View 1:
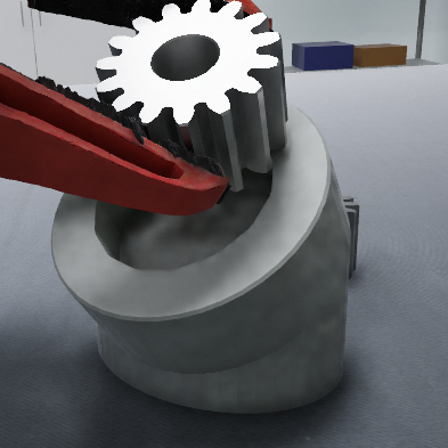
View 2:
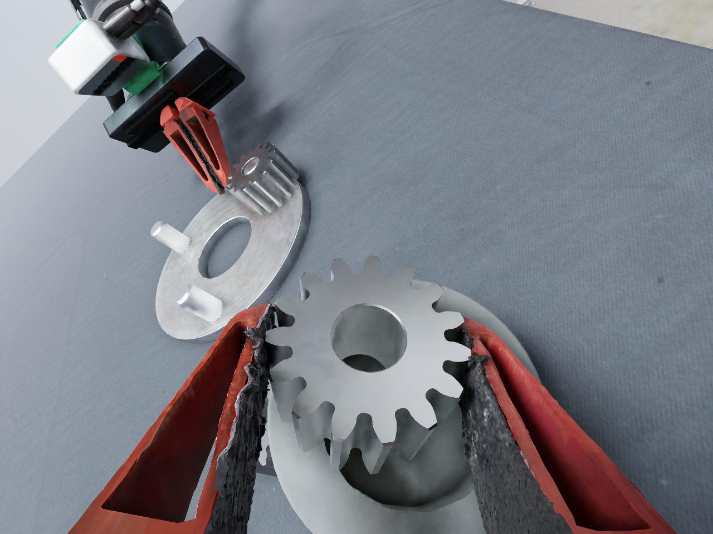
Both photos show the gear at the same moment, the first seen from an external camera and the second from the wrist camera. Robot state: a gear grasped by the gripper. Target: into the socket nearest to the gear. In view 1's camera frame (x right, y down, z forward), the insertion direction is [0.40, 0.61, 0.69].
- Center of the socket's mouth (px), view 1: (179, 191)
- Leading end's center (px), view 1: (202, 135)
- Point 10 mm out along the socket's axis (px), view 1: (164, 164)
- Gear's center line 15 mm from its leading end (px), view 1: (192, 91)
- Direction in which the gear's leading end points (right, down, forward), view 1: [0.23, 0.58, 0.78]
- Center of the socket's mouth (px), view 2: (410, 406)
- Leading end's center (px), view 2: (360, 382)
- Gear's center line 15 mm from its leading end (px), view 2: (365, 357)
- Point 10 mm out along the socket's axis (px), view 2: (417, 400)
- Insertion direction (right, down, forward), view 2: [-0.05, 0.44, 0.90]
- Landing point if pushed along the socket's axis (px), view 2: (359, 386)
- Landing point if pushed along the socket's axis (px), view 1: (210, 150)
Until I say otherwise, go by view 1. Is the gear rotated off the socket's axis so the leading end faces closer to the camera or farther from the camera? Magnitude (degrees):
6.9 deg farther
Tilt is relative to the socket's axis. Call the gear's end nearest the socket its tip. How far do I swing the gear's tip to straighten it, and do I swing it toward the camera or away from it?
6.9°, toward the camera
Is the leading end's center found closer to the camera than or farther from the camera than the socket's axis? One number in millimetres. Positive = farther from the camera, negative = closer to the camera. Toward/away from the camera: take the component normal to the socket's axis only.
8
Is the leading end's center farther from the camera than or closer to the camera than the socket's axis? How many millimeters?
8 mm farther
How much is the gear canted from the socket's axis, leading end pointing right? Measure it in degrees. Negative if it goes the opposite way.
-8.6
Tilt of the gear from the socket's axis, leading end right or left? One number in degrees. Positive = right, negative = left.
-8.6
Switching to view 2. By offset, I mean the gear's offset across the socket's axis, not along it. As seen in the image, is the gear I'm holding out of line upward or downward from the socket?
upward
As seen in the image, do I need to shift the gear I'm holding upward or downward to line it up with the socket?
downward
